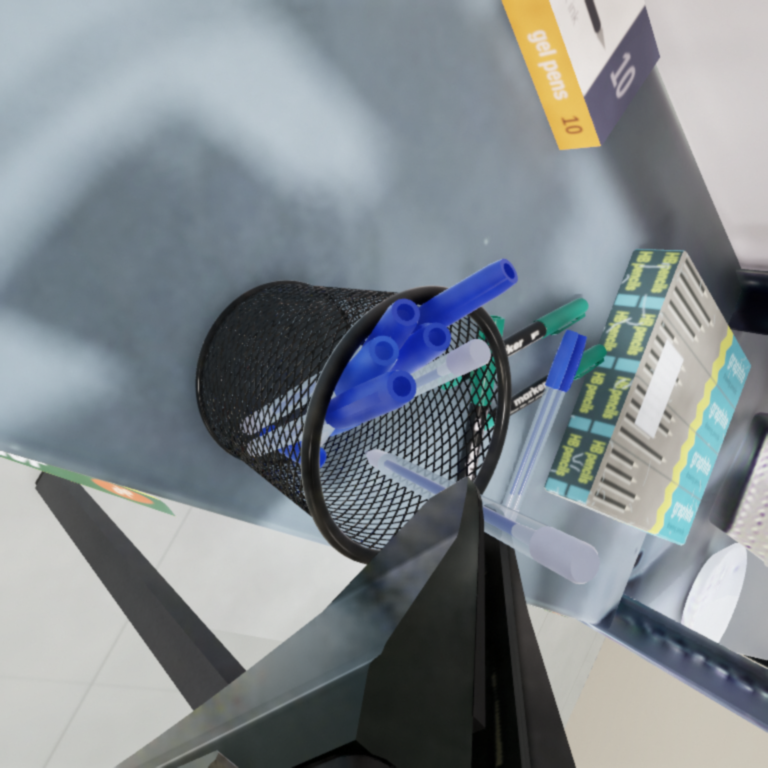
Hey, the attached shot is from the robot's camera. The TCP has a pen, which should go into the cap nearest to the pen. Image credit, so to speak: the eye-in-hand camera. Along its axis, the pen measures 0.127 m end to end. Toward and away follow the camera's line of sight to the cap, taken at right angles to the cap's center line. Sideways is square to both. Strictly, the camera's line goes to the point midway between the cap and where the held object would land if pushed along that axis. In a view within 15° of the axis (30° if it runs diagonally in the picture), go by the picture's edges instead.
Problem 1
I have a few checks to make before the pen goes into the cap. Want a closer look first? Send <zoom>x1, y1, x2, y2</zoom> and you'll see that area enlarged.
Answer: <zoom>270, 350, 460, 540</zoom>
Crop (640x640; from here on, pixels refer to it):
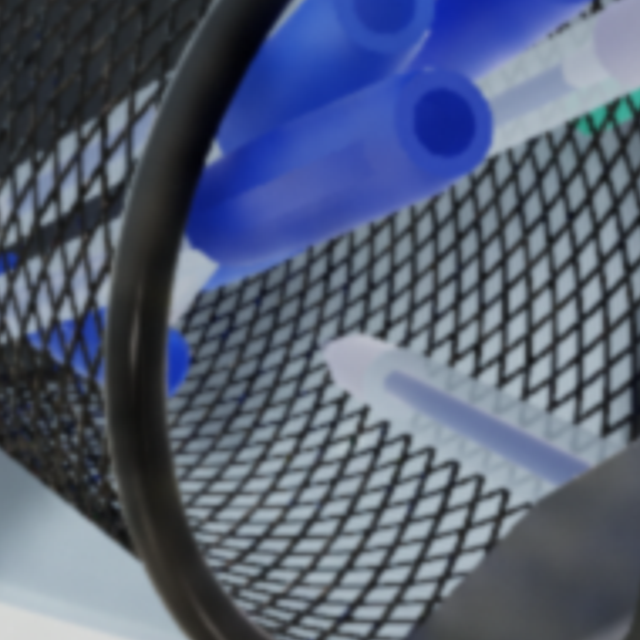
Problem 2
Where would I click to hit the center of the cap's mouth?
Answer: [159, 367]
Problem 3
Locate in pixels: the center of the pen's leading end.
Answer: [321, 344]
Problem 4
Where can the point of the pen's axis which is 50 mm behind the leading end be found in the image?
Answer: [494, 433]
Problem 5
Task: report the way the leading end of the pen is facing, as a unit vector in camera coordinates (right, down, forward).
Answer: [-0.34, -0.05, 0.94]
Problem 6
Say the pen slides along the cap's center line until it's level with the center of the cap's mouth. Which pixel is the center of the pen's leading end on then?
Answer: [234, 305]
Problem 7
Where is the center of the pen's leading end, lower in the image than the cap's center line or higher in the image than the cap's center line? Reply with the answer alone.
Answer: higher
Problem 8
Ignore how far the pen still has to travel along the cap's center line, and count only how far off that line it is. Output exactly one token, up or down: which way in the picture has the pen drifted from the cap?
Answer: up
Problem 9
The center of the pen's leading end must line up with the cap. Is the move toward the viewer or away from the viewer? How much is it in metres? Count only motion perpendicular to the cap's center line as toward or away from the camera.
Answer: toward, 0.0063 m
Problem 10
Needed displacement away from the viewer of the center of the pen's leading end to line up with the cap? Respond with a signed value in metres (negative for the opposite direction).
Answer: -0.0063
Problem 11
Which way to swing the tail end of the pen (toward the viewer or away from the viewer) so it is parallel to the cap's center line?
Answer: away
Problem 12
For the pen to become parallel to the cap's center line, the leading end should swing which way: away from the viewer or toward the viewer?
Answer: toward
